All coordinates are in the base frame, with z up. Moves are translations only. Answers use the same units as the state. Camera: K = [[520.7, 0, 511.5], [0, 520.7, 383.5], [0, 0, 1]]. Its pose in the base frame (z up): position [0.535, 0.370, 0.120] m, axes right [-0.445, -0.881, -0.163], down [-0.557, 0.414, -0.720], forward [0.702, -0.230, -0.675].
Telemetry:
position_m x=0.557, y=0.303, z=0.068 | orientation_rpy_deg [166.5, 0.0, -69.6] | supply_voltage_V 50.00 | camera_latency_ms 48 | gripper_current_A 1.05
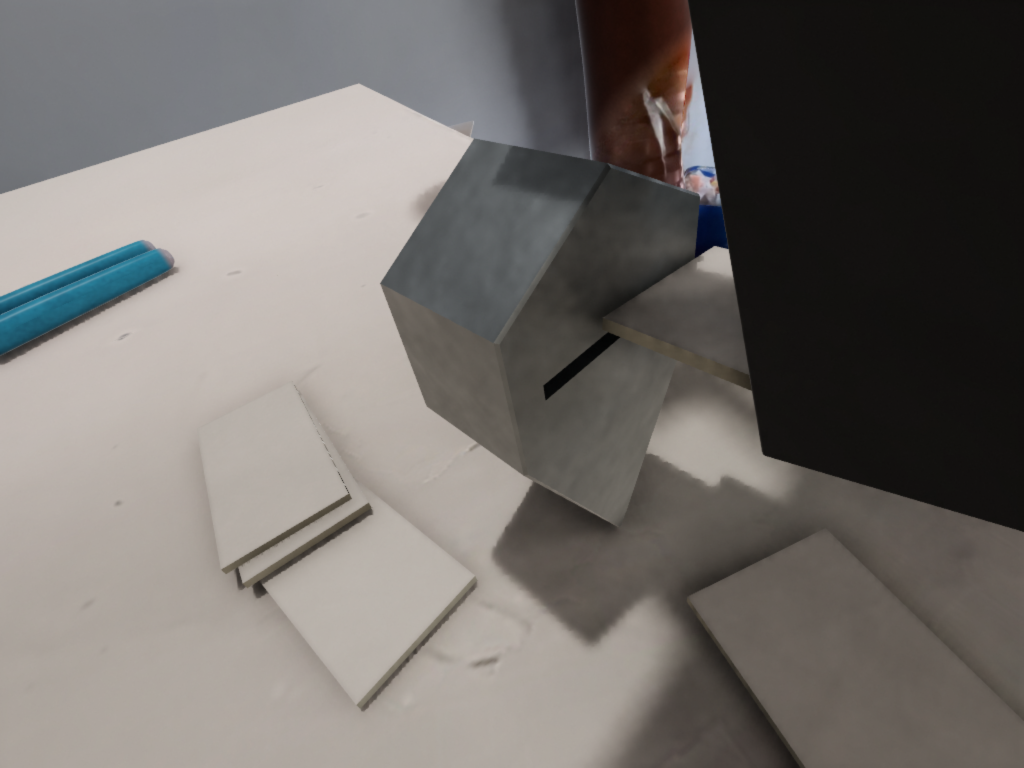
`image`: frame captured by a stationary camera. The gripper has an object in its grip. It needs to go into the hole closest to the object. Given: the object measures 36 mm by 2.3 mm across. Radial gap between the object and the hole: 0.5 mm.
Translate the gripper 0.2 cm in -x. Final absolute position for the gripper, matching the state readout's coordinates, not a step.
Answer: x=0.555, y=0.303, z=0.068
